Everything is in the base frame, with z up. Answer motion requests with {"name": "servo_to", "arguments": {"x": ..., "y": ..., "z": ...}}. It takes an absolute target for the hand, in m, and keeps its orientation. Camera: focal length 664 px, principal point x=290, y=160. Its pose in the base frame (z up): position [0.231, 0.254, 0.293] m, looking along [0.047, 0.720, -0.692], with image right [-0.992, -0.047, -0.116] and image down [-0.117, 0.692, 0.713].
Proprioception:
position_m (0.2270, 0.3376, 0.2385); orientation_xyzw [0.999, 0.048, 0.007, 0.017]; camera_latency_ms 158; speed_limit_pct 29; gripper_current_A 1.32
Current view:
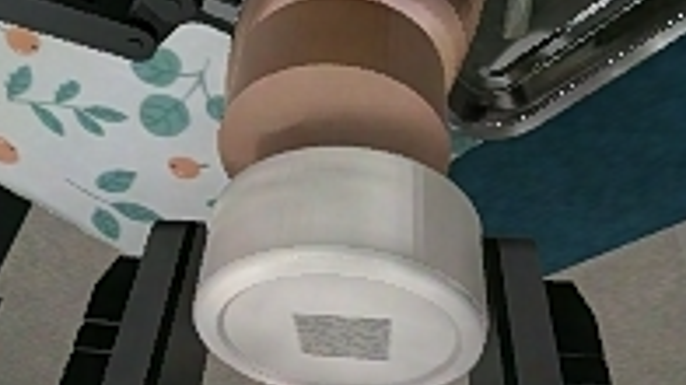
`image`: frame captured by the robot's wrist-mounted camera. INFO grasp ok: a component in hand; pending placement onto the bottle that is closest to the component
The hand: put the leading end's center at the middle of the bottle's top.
{"name": "servo_to", "arguments": {"x": 0.2302, "y": 0.3302, "z": 0.2292}}
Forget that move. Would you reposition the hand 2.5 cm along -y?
{"name": "servo_to", "arguments": {"x": 0.2270, "y": 0.3126, "z": 0.2385}}
